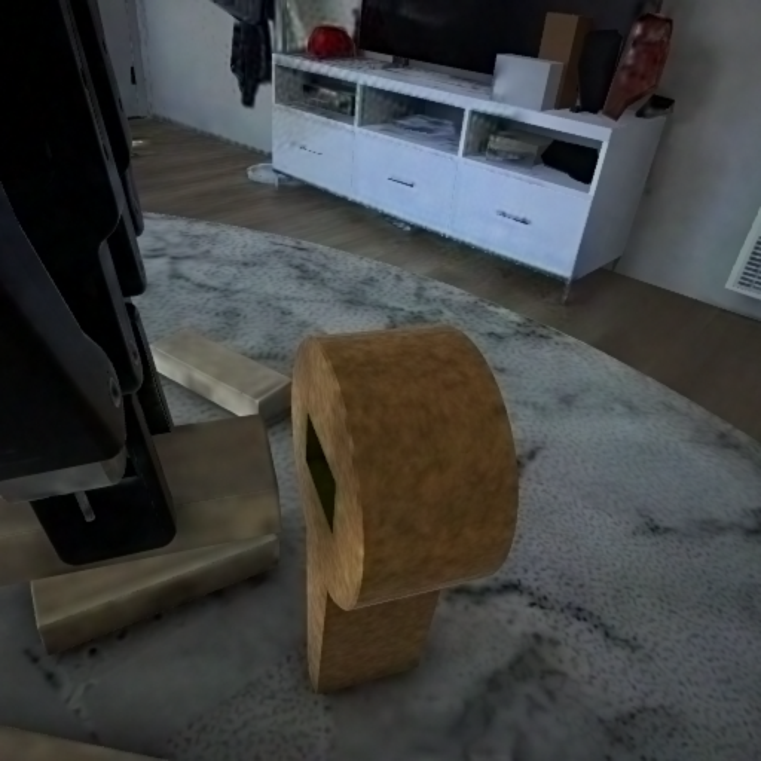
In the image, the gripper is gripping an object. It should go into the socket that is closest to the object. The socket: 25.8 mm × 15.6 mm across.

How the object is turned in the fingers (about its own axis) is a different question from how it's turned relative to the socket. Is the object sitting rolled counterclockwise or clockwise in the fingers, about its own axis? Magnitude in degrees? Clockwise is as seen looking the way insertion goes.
clockwise, 2°
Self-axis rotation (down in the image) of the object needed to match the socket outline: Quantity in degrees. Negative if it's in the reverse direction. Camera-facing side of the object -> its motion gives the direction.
-3
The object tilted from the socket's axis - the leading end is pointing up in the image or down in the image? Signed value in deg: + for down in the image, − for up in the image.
-1
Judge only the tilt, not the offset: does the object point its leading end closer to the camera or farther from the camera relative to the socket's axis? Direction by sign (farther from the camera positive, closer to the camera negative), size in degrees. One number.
-5
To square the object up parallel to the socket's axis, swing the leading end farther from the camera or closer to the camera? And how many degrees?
farther, 5°
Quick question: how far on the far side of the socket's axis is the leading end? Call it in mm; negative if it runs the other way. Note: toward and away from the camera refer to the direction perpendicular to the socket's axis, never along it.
2
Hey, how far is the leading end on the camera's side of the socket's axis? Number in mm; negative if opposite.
-2
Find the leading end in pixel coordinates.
(272, 470)
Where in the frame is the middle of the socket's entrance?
(319, 470)
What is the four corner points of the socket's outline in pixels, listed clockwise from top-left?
(307, 410), (335, 483), (332, 535), (305, 460)
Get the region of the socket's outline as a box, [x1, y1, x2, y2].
[305, 410, 335, 535]
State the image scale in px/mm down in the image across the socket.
4.4
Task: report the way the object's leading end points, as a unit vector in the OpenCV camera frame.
[0.96, -0.14, 0.24]
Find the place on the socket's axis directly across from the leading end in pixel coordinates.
(275, 477)
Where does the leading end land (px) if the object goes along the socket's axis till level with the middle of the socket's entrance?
(316, 463)
